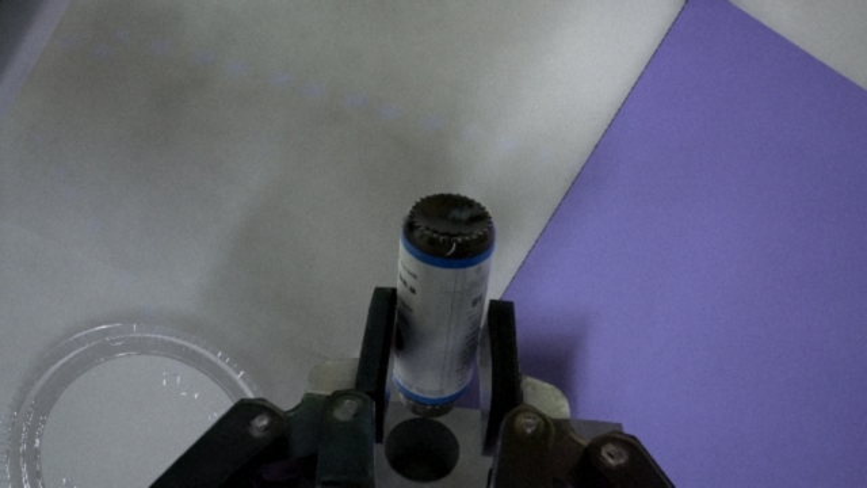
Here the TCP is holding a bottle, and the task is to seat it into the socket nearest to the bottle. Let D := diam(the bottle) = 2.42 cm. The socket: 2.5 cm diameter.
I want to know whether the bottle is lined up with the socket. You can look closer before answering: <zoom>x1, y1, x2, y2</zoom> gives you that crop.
<zoom>270, 58, 700, 488</zoom>
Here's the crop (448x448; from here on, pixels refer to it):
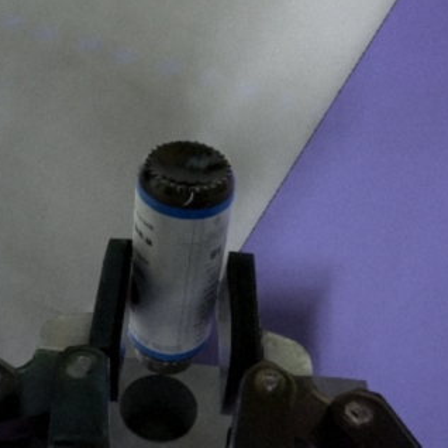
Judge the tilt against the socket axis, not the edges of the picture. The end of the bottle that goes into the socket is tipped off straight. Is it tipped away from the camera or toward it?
away
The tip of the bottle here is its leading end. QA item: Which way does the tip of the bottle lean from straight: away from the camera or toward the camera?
The tip leans 2° away from the camera.
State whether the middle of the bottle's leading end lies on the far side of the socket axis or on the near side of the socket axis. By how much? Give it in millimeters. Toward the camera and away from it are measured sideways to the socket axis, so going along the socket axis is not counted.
3.6 mm to the far side
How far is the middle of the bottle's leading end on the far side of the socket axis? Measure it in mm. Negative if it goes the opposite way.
3.6
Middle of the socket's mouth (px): (158, 406)
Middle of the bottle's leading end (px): (165, 349)
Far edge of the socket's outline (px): (162, 374)
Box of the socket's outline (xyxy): [119, 374, 197, 441]
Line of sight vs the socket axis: 36°
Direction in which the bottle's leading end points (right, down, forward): [-0.08, 0.78, 0.63]
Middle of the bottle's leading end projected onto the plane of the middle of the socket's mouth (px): (159, 397)
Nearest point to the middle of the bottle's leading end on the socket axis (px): (165, 359)
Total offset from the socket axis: 3.6 mm
